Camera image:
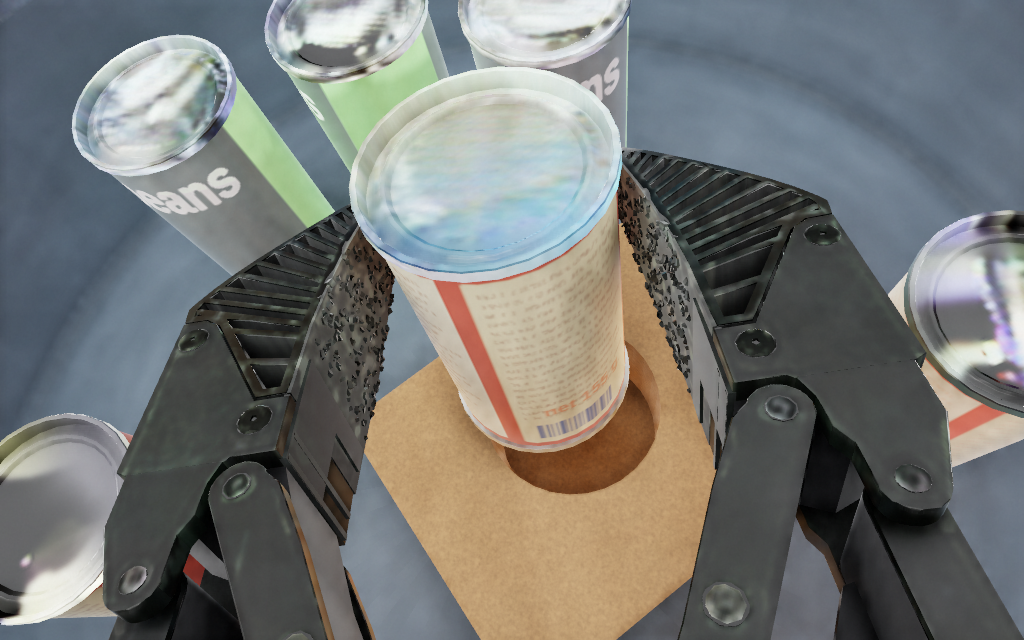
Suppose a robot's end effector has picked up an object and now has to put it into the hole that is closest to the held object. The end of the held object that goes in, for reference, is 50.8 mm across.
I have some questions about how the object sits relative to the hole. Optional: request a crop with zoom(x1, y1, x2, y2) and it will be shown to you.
zoom(330, 70, 900, 640)
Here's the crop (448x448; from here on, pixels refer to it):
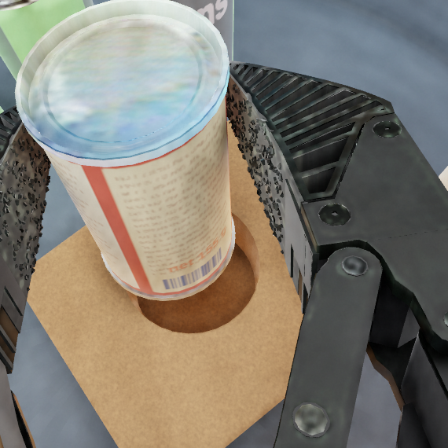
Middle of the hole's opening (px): (189, 262)
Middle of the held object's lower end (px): (166, 236)
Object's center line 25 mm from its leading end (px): (157, 203)
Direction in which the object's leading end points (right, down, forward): [0.17, 0.51, 0.84]
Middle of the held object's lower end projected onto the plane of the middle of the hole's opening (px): (168, 241)
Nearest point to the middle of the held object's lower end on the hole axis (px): (188, 258)

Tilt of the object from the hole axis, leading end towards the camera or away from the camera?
Towards

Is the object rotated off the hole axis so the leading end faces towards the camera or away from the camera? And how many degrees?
8° towards

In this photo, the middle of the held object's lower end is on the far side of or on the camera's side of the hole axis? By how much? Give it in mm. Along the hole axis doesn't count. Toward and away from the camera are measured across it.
10.6 mm to the far side

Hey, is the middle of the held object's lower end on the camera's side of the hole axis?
No
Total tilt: 8°
